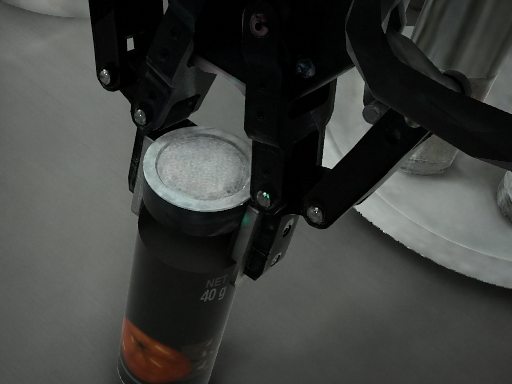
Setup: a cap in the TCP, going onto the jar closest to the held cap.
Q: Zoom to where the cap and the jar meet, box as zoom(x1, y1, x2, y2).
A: zoom(100, 130, 290, 320)
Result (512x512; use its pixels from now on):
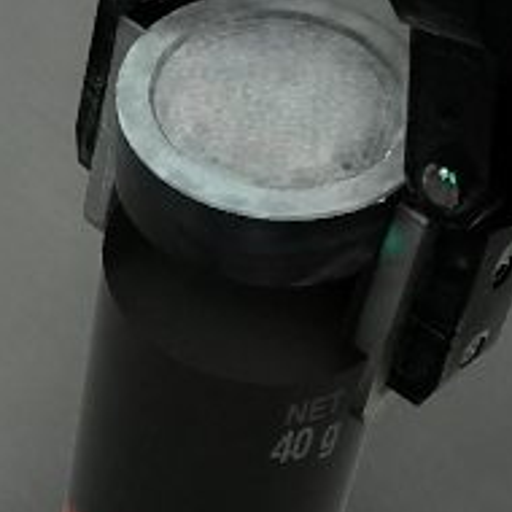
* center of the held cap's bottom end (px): (272, 167)
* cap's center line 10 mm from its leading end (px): (278, 112)
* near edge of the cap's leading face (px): (245, 284)
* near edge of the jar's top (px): (231, 381)
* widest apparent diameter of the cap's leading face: 316 px
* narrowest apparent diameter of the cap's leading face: 224 px
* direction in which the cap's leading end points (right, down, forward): [-0.12, 0.70, 0.71]
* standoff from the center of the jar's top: 11.3 mm
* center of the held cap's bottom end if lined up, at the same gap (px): (271, 203)
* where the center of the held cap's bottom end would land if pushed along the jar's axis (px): (258, 227)
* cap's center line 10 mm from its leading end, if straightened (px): (284, 112)

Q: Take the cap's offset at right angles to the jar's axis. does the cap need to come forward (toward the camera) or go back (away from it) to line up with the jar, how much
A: forward, 6.1 mm

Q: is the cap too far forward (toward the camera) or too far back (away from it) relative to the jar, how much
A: too far back, 6.1 mm

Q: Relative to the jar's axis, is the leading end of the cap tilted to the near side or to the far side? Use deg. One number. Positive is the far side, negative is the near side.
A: 1

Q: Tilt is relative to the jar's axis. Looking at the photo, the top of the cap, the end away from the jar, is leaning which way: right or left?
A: left

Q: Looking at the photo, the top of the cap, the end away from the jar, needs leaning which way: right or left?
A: right
